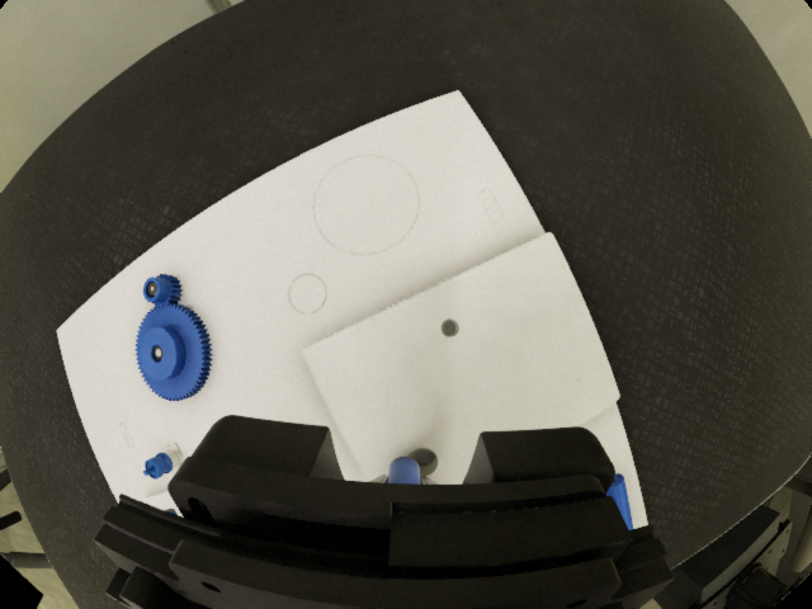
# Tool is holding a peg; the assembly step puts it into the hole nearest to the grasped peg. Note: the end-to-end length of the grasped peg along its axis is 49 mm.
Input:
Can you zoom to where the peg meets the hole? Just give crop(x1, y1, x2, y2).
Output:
crop(340, 400, 470, 530)
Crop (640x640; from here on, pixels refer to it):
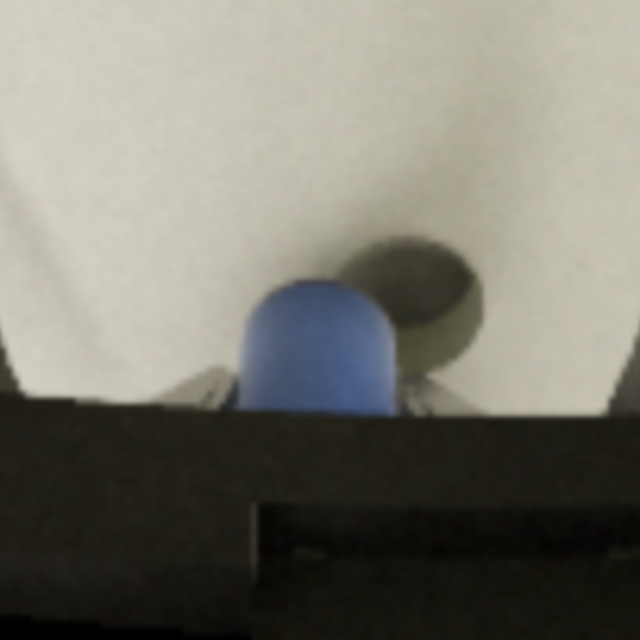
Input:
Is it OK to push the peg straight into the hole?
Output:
No. Shift the peg 9.3 mm to the right and 2.5 mm toward the viewer. Then guide it straight in.
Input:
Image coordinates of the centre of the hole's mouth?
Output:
[405, 308]
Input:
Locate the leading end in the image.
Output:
[317, 344]
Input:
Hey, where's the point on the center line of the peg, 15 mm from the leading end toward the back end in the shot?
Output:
[315, 402]
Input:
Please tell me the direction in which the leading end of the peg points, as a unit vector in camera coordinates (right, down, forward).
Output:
[0.01, 0.07, 1.00]
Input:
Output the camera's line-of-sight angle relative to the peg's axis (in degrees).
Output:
23 degrees
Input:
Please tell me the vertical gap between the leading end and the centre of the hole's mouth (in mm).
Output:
4.5 mm
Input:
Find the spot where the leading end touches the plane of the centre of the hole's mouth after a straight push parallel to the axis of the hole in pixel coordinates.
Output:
[318, 328]
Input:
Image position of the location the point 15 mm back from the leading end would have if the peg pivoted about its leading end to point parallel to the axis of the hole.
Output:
[313, 404]
